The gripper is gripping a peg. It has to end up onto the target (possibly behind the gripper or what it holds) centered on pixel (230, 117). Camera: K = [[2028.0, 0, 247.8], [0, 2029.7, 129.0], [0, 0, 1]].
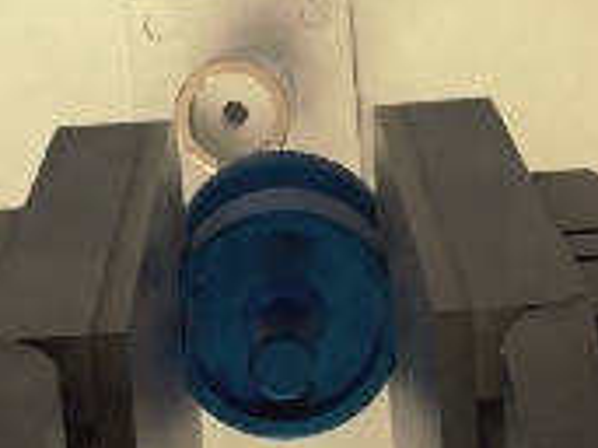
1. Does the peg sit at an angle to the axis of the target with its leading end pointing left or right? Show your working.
Leading end at [285, 254]
20 mm back along its center line: [286, 355]
If it were straight, that would be at [263, 311]
The difference has a component of 23.0 px right
At about 18.69 px/mm, that's 23.0 / 18.69 = 1.2 mm
Its back end leans asin(1.2 / 20) = 3° that way, so its leading end points left
So: left
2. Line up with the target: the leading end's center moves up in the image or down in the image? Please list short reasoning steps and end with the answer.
Leading end at [285, 254], target at [230, 117]
Gap along the axis ≈ 13.0 mm
Pushed straight on, it lands at [297, 225]
Its miss has a component of 108.1 px down in the image
Scale that way ≈ 14.33 px/mm
Offset = 108.1 / 14.33 = 7.5 mm
So: up
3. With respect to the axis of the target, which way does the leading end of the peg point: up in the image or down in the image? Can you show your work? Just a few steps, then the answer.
Leading end at [285, 254]
20 mm back along its center line: [286, 355]
If it were straight, that would be at [263, 311]
The difference has a component of 43.6 px down in the image
At about 18.49 px/mm, that's 43.6 / 18.49 = 2.4 mm
Its back end leans asin(2.4 / 20) = 7° that way, so its leading end points up in the image
So: up
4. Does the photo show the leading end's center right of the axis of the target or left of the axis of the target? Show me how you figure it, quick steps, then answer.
Leading end at [285, 254], target at [230, 117]
Gap along the axis ≈ 13.0 mm
Pushed straight on, it lands at [297, 225]
Its miss has a component of 66.5 px right
Scale that way ≈ 14.37 px/mm
Offset = 66.5 / 14.37 = 4.6 mm
So: right
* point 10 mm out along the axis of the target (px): [217, 130]
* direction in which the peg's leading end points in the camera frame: [0.02, -0.21, 0.98]
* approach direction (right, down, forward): [0.08, -0.09, 0.99]
